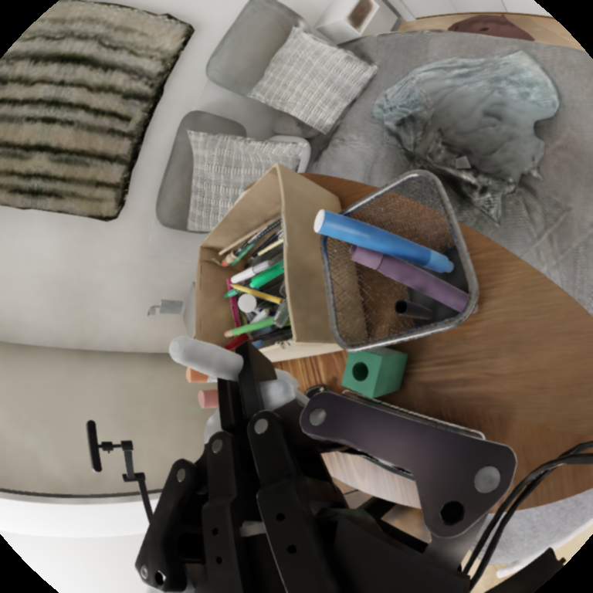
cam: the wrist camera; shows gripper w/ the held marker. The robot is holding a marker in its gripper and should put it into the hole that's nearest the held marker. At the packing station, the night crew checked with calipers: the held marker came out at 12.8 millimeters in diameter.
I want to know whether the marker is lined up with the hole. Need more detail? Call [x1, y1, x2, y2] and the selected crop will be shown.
[260, 310, 380, 430]
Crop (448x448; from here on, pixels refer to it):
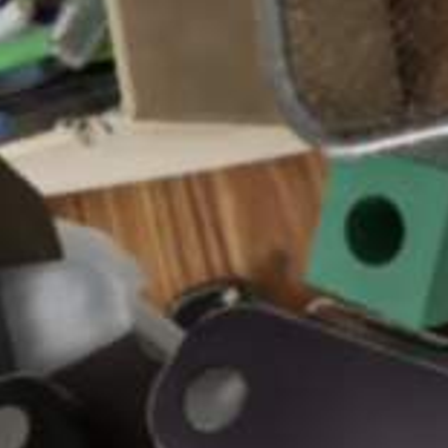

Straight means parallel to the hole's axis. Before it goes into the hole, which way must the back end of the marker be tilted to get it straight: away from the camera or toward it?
The back end must be tilted 29° away from the camera.

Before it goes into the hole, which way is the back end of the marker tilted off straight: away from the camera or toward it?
The back end is tilted 29° toward the camera.

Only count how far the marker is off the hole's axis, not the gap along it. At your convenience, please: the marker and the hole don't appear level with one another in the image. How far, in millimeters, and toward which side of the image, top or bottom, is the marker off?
Toward the bottom, 4.7 mm

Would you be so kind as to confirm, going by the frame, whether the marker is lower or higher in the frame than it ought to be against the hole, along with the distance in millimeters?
Lower, 4.7 mm
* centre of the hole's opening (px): (374, 230)
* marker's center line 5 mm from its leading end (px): (131, 280)
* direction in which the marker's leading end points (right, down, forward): [0.35, 0.40, 0.85]
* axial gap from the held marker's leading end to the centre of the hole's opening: 7.19 cm
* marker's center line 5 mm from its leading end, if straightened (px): (120, 285)
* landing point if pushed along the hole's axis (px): (373, 251)
